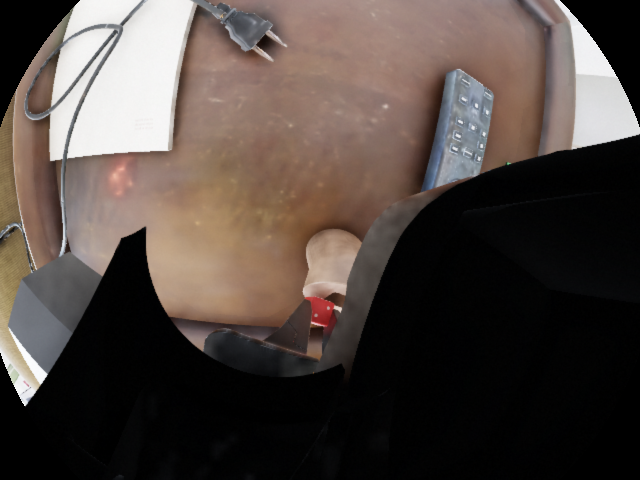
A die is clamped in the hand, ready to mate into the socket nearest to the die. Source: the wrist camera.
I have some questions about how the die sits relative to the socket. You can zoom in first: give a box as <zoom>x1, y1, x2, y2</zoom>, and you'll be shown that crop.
<zoom>250, 240, 410, 400</zoom>
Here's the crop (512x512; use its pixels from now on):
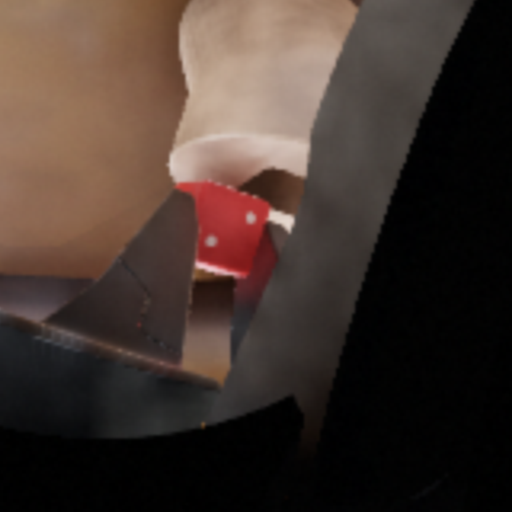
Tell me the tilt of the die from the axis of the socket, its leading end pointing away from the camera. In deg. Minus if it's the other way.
-11
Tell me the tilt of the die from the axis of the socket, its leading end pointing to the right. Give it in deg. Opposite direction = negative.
2
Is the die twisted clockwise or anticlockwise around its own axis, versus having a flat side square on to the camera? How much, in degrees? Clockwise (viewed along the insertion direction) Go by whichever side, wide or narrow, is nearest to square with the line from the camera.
25° clockwise
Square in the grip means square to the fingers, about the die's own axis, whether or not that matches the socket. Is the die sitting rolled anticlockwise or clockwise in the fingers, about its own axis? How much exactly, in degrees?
11° clockwise
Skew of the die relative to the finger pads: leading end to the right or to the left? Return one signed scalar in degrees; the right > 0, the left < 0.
-1
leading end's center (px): (223, 191)
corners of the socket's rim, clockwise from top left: (228, 194), (270, 164), (368, 200), (317, 225)
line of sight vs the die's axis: 81°
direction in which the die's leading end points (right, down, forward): [0.27, -0.88, 0.40]
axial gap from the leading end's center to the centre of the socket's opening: 1.7 mm
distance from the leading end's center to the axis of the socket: 12.8 mm
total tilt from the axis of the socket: 11°
